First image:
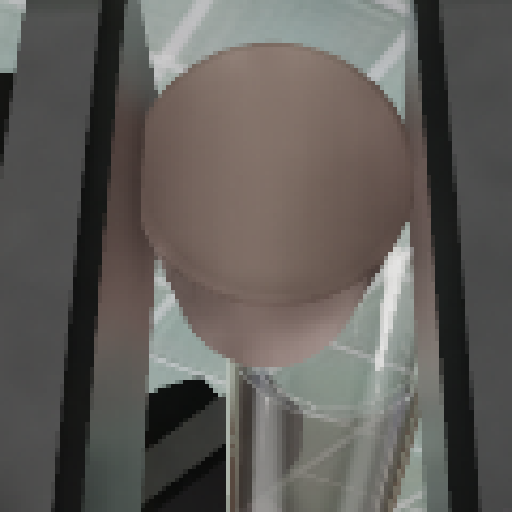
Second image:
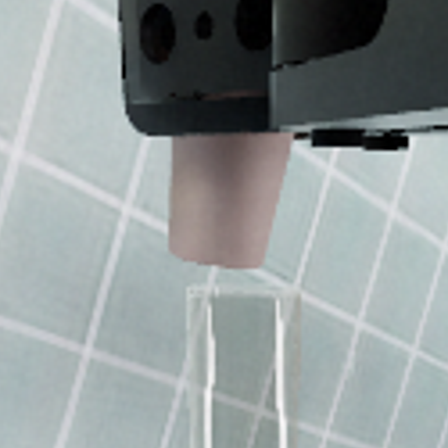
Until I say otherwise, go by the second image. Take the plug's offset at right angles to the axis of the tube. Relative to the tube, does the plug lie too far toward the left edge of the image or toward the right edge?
It lies too far toward the left edge.
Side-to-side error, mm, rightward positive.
-4.7 mm
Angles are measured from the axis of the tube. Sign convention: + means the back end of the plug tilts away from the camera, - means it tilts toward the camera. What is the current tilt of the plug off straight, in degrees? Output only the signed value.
-8
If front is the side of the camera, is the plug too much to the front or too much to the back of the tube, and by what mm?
Too much to the front, 3.9 mm.
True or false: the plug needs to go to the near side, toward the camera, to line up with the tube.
False
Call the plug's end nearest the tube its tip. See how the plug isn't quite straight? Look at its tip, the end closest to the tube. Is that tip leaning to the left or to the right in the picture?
Left
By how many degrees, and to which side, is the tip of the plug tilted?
8° to the left
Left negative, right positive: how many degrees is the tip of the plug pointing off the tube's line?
-8°
